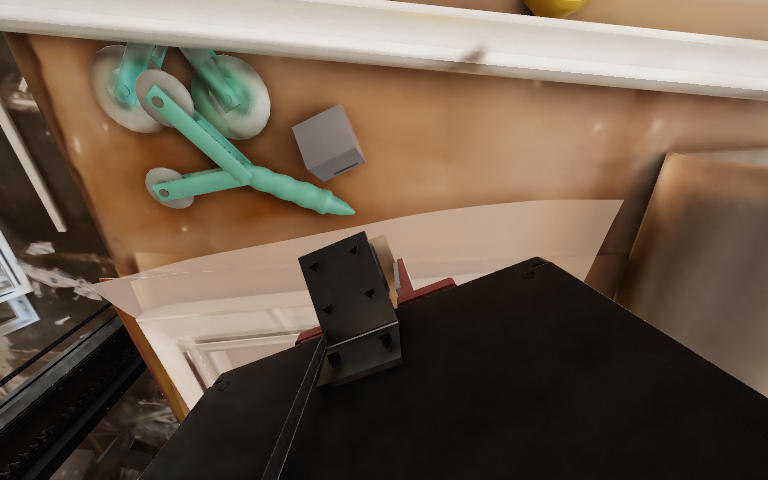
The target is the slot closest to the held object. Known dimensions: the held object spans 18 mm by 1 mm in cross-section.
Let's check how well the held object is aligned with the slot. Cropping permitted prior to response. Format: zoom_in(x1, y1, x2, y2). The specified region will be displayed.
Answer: zoom_in(220, 100, 460, 340)
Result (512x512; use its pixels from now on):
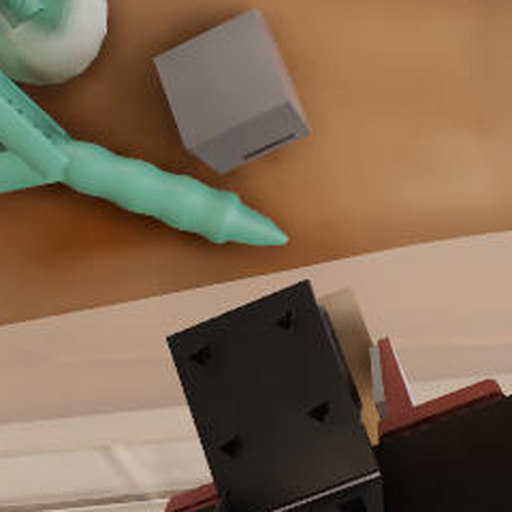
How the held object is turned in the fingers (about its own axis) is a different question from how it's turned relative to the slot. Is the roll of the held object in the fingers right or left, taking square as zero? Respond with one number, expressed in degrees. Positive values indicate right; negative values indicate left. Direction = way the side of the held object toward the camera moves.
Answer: 5
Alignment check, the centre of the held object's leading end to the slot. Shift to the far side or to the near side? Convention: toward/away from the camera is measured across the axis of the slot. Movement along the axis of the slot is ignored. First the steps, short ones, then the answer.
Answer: Leading end at (325, 295), slot at (268, 147)
Gap along the axis ≈ 55.8 mm
Pushed straight in, it lands at (270, 150)
Its miss has a component of 4.1 px to the far side
Scale that way ≈ 1.2 px/mm
Offset = 4.1 / 1.2 = 3.4 mm
Answer: Near side
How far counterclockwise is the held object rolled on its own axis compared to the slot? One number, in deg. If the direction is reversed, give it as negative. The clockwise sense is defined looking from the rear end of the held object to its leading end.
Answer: -7
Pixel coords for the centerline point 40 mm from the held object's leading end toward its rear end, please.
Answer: (368, 406)
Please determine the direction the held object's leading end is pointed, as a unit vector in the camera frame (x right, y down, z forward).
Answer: [-0.36, -0.92, 0.14]
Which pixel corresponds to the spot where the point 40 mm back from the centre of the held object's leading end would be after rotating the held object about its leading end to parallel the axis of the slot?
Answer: (368, 406)
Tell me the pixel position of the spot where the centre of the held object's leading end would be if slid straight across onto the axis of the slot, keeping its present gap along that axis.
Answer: (324, 294)
